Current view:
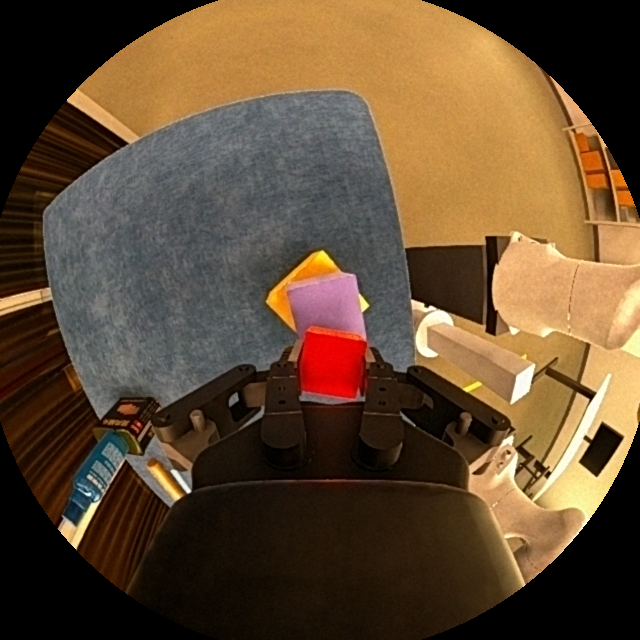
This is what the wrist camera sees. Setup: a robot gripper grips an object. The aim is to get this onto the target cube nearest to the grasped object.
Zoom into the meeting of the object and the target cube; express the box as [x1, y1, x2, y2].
[250, 240, 450, 440]
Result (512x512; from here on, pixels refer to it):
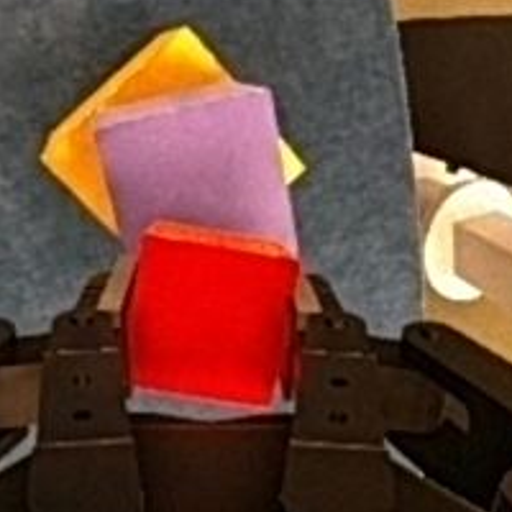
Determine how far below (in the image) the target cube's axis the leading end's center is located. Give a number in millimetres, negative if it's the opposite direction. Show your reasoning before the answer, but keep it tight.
Leading end at x=208, y=293, target cube at x=202, y=195
Gap along the axis ≈ 9.9 mm
Pushed straight on, it lands at x=201, y=280
Its miss has a component of 84.9 px down in the image
Scale that way ≈ 3.36 px/mm
Offset = 84.9 / 3.36 = 25.3 mm
Final answer: 25.3
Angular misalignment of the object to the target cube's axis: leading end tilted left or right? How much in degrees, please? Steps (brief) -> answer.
Leading end at x=208, y=293
30 mm back along its center line: x=208, y=320
If it were straight, that would be at x=234, y=343
The difference has a component of 25.2 px left
At about 4.31 px/mm, that's 25.2 / 4.31 = 5.8 mm
Its back end leans asin(5.8 / 30) = 11° that way, so its leading end points right
Final answer: Right, 11°
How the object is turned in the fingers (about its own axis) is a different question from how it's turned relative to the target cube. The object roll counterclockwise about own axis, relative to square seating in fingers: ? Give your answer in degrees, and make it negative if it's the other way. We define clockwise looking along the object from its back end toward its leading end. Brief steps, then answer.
Across its leading end, its midline runs from x=146, y=282 to x=270, y=303
Square in the fingers, that would run from x=145, y=292 to x=271, y=293
So it's rolled about 9° clockwise
Final answer: -9
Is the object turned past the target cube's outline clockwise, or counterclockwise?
clockwise
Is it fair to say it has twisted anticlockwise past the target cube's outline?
No
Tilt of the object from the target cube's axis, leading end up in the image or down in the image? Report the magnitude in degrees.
Down, 11°
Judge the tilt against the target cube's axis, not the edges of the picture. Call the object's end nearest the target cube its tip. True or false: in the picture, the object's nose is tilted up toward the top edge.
False
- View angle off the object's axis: 12°
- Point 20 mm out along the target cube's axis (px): x=217, y=214
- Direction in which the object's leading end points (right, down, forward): [0.05, -0.05, 1.00]
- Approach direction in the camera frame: [-0.15, -0.25, 0.96]
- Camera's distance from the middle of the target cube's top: 16.5 cm
